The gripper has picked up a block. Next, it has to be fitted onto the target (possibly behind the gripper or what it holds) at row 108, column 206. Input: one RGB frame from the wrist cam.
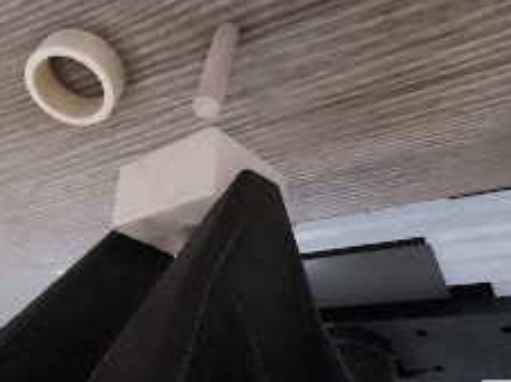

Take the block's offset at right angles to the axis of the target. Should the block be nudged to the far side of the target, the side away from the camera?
Yes
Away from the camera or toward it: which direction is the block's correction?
Away from the camera.
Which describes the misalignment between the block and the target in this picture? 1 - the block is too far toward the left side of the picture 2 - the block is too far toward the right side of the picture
2
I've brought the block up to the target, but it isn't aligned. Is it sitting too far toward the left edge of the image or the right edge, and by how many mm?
The right edge, 3.6 mm
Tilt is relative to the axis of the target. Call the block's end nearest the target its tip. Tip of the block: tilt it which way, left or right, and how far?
11° to the right
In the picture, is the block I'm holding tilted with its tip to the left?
Yes
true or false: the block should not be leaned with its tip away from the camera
false
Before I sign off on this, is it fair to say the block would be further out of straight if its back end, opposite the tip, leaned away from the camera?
Yes
